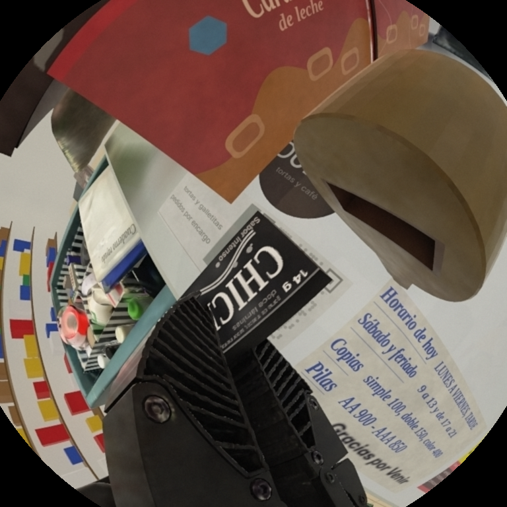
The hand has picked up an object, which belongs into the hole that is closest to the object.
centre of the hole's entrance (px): [378, 220]
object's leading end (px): [294, 240]
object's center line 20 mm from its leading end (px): [252, 282]
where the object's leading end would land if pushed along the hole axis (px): [332, 201]
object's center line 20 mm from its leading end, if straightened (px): [252, 282]

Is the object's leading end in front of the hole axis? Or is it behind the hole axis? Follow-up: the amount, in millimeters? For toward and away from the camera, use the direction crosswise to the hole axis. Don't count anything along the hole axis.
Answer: 17.6 mm behind

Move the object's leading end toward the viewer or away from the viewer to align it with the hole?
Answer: toward

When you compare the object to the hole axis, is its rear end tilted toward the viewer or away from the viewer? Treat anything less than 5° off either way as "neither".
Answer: neither

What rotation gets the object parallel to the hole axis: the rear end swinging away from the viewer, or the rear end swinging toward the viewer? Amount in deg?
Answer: 1° away

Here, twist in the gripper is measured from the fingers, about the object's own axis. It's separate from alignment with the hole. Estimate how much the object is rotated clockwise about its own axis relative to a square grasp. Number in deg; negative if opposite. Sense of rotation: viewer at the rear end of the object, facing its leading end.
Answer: +13

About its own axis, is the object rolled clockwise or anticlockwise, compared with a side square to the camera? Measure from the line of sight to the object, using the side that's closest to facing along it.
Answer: anticlockwise

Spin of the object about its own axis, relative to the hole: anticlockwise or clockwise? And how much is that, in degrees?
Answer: 11° clockwise

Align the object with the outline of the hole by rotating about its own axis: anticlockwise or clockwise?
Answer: anticlockwise
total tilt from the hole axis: 1°
